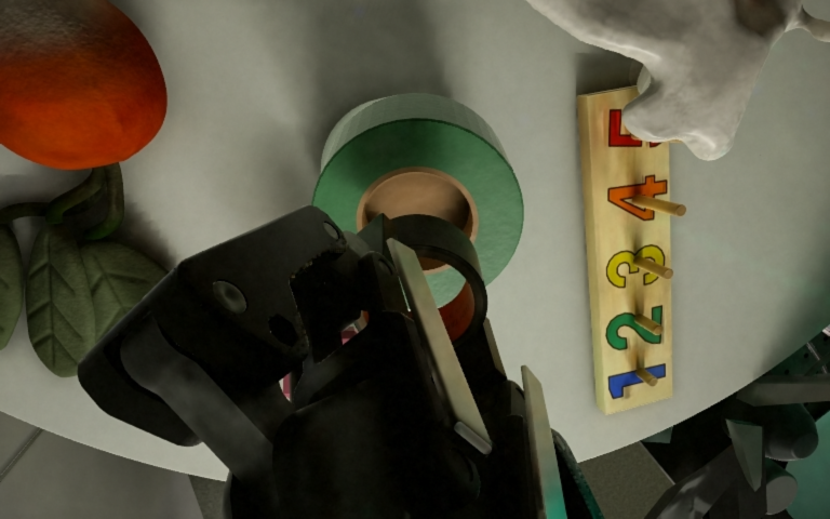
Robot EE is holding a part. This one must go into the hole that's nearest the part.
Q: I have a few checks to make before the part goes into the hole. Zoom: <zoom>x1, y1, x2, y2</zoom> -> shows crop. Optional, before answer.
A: <zoom>310, 140, 580, 410</zoom>
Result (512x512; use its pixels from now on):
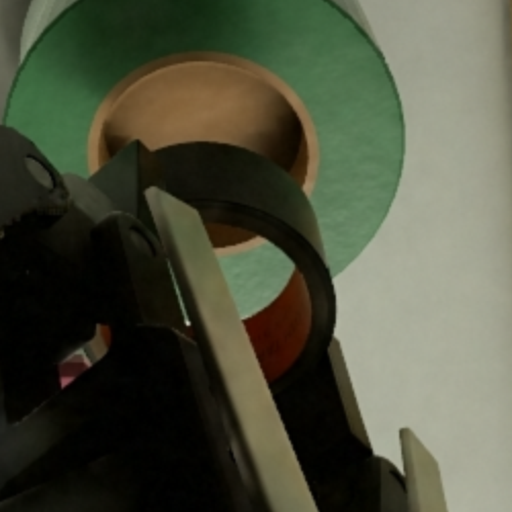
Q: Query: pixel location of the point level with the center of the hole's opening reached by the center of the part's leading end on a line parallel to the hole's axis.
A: x=202, y=172
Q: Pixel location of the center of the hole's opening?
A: x=203, y=160
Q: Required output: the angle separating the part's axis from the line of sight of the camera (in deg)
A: 30°
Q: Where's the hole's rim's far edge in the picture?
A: x=205, y=250
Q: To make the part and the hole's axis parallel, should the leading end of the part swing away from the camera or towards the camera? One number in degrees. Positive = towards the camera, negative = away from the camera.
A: 3
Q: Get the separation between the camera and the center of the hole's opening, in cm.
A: 22.3 cm
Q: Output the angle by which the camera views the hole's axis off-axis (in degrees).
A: 27°
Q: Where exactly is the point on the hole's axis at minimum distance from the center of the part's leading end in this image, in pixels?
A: x=205, y=234
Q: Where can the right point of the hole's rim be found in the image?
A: x=310, y=158
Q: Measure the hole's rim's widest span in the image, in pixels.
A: 210 px
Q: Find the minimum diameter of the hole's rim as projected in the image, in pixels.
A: 186 px
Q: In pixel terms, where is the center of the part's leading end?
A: x=203, y=247
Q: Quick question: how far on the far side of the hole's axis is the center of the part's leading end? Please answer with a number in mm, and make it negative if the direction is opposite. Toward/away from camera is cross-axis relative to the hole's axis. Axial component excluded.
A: 3.0
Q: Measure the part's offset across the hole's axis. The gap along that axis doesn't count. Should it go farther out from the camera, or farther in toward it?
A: Farther in toward the camera, 3.0 mm.
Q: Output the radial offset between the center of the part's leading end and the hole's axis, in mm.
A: 3.0 mm
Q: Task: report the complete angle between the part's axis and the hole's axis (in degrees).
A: 3°
